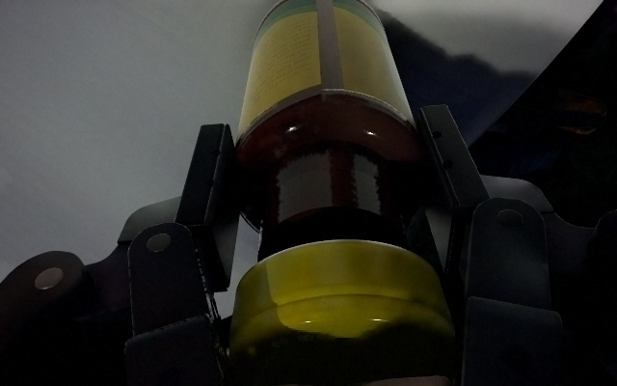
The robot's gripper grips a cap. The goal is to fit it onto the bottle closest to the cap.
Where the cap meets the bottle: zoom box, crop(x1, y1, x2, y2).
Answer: crop(130, 26, 490, 386)
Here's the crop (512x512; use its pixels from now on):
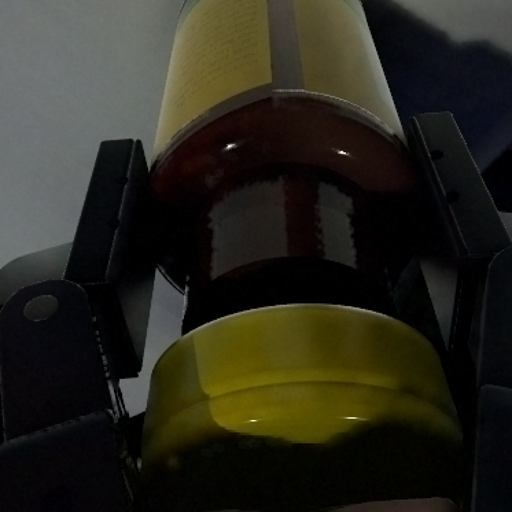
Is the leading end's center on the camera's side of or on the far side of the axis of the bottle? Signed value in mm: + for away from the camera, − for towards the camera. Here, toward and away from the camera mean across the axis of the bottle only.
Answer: -0.7
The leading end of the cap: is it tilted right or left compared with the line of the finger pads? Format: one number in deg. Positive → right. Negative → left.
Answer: 0
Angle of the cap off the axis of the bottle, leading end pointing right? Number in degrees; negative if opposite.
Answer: 0
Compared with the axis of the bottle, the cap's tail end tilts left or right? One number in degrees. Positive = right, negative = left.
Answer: 0
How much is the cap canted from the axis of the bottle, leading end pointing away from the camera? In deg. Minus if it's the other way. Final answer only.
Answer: -7
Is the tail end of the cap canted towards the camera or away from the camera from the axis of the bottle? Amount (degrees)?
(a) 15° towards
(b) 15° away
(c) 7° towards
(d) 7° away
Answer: d
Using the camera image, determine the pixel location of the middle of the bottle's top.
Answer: [289, 335]
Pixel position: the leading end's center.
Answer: [295, 388]
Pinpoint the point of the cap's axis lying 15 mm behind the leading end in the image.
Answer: [303, 499]
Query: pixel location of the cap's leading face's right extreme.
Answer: [440, 379]
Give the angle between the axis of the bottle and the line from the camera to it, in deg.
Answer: 50°
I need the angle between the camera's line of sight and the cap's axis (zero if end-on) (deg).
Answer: 61°
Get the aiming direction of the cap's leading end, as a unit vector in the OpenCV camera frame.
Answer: [-0.03, -0.75, 0.67]
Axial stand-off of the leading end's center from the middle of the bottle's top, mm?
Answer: 10.0 mm
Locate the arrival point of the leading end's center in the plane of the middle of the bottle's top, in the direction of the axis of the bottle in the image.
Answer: [291, 332]
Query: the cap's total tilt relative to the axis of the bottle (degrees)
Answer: 7°
